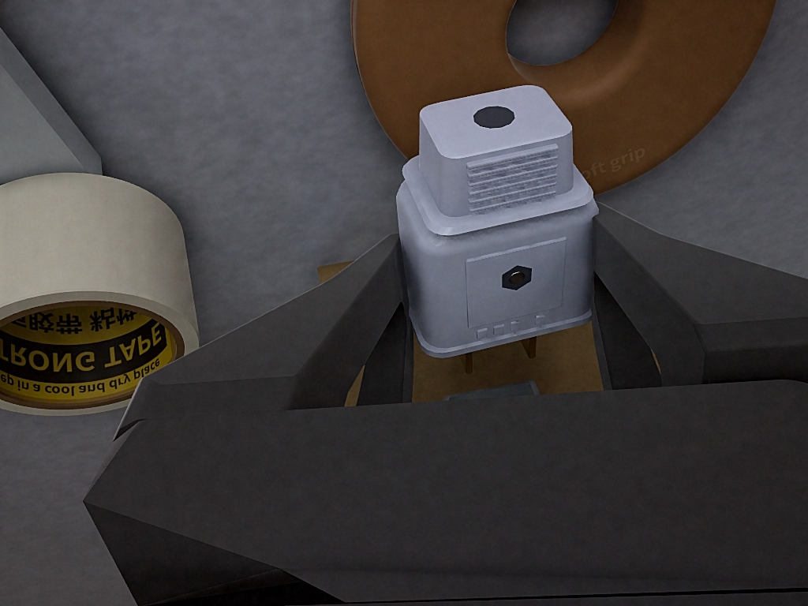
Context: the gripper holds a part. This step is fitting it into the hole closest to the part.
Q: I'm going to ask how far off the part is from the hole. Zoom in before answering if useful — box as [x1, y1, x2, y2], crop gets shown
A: [250, 60, 670, 480]
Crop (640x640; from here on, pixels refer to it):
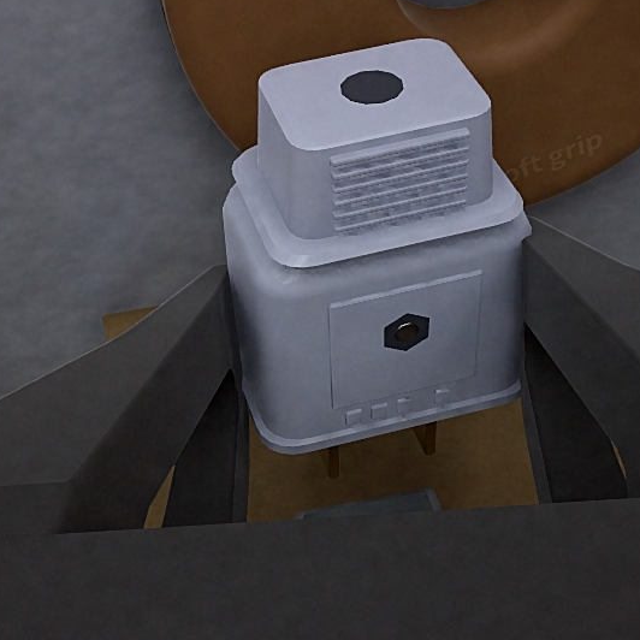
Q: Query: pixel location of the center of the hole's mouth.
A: (373, 528)
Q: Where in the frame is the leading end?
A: (375, 451)
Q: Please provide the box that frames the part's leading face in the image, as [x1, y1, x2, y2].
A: [315, 422, 436, 481]
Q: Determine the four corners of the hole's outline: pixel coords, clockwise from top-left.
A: (302, 514), (426, 491), (446, 541), (318, 566)
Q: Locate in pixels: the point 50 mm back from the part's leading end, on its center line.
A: (372, 125)
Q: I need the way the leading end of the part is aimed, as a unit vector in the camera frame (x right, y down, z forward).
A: [0.08, 0.72, 0.68]
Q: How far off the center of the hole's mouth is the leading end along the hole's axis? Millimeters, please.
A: 12 mm
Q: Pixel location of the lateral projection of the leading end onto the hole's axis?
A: (373, 468)
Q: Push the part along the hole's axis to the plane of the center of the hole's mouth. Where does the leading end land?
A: (375, 510)
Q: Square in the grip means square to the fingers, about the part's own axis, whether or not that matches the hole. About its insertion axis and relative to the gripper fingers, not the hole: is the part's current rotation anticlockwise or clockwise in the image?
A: anticlockwise
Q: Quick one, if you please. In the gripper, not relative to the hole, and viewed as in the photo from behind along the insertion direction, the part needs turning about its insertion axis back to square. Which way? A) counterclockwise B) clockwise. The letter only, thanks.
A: B
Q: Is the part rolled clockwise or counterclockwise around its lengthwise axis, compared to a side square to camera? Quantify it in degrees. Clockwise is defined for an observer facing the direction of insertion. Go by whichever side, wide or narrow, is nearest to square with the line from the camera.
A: Counterclockwise, 18.2 deg
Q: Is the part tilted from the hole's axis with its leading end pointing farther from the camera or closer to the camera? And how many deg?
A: Farther, 1.5 deg
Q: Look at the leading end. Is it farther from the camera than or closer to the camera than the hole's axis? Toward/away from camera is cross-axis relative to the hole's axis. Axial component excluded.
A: Farther
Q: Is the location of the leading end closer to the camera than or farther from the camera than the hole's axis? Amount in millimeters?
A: Farther, 3 mm
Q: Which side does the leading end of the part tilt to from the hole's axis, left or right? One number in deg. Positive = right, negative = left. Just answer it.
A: 0.7
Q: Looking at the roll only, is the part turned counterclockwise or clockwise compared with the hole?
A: Counterclockwise
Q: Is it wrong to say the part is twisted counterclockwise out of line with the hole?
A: No
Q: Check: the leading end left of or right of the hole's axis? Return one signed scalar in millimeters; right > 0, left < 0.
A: 0
